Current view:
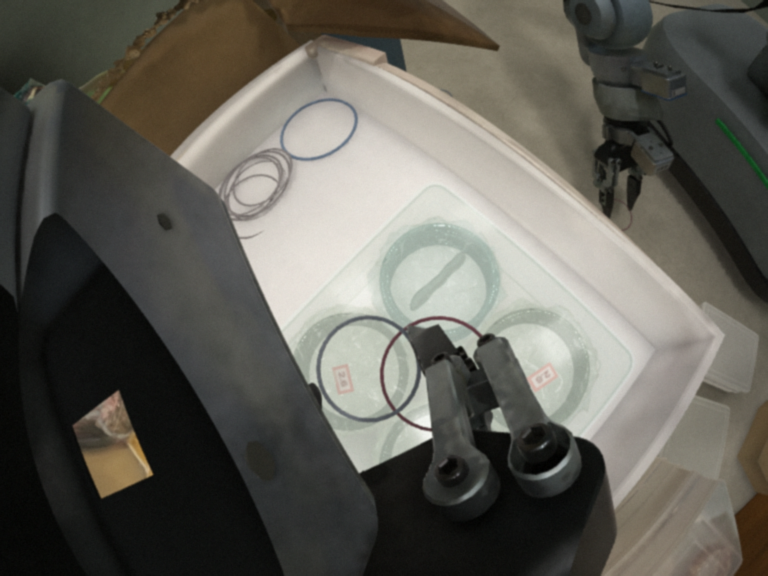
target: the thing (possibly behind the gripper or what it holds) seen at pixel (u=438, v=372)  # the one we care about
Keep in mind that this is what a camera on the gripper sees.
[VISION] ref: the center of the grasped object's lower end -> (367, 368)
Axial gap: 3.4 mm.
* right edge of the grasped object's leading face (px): (421, 368)
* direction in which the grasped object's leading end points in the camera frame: [0.19, 0.24, 0.95]
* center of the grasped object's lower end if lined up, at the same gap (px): (438, 372)
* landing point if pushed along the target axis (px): (369, 369)
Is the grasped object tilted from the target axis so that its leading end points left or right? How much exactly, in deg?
Unclear from this view: probably between 34.0 degrees left and 18.0 degrees right. A closer look or another angle would help.
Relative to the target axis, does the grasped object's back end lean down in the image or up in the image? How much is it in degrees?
Unclear from this view: probably between 37.0 degrees up and 14.0 degrees down. I'd look again from closer, or from another side.
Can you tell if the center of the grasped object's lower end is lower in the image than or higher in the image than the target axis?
higher
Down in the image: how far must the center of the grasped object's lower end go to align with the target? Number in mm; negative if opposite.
2.1
